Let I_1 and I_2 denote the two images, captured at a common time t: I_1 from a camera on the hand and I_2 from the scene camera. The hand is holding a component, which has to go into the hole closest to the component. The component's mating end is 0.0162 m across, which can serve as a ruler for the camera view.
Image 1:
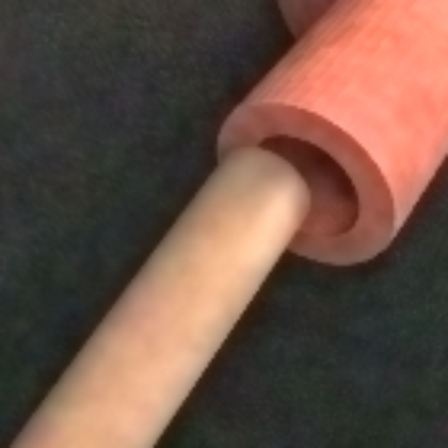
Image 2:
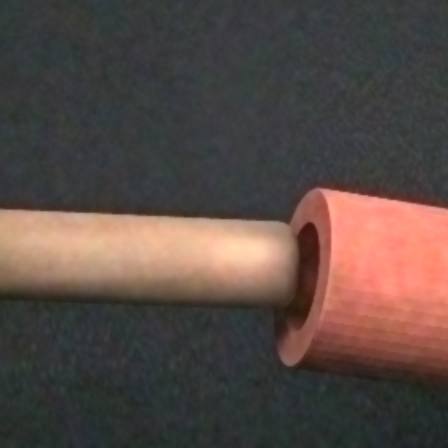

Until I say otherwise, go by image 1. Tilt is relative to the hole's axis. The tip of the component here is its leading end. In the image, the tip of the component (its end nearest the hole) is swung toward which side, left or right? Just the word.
left
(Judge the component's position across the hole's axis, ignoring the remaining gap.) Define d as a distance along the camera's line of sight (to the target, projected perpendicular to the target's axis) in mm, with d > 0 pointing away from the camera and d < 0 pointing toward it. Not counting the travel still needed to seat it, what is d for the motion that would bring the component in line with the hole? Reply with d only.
-2
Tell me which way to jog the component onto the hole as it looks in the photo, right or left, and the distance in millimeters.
Right, 5 millimeters
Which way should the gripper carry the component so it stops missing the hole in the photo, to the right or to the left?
It should carry it to the right.
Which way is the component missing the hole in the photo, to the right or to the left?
It's missing it to the left.
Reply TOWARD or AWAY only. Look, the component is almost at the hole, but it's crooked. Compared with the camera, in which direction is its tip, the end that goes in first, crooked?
TOWARD
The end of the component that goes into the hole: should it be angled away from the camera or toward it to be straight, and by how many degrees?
Away from the camera, 5.8°
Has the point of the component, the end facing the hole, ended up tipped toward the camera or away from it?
Toward the camera
